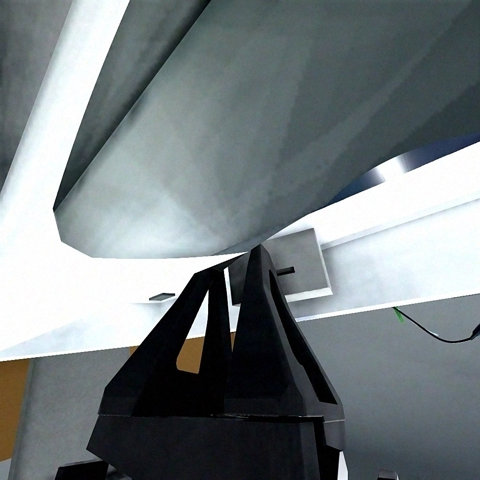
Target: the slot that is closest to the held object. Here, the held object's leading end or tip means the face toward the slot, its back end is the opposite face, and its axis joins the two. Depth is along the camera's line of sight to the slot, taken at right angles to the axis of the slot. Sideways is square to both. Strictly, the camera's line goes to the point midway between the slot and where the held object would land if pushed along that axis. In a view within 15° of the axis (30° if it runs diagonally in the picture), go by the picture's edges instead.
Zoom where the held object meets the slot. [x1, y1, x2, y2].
[180, 170, 330, 320]
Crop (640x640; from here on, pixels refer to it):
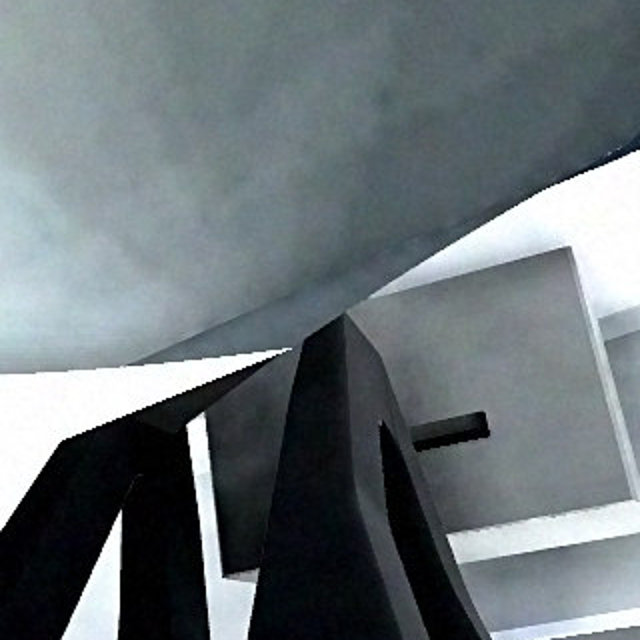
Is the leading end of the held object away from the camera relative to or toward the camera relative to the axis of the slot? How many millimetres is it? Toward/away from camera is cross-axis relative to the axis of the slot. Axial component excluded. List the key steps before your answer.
Leading end at [249, 367], slot at [382, 446]
Gap along the axis ≈ 11.4 mm
Pushed straight in, it lands at [281, 386]
Its miss has a component of 117.4 px away from the camera
Scale that way ≈ 6.68 px/mm
Offset = 117.4 / 6.68 = 17.6 mm
Answer: 17.6 mm away
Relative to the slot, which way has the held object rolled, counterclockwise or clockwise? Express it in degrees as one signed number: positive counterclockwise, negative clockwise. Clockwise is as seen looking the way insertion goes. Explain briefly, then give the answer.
Across its leading end, its midline runs from [169, 427] to [332, 304]
Matched to the slot, that would run from [160, 391] to [345, 340]
So it's rolled about 23° counterclockwise
Answer: 23
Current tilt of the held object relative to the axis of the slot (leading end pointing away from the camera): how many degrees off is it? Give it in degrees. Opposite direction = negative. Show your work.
If it were straight, the held object would be seen about 28° from end-on
It's seen about 31° from end-on
Its back end leans 31 - 28 = 3° away from the camera, so its leading end points toward the camera
Answer: -3
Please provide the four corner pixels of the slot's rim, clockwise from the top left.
[282, 455], [484, 410], [490, 436], [285, 480]
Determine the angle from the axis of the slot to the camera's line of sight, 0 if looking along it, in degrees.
19
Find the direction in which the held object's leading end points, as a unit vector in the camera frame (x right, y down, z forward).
[0.45, 0.32, 0.84]
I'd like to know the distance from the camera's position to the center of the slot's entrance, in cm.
14.1 cm
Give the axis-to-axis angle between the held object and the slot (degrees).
4
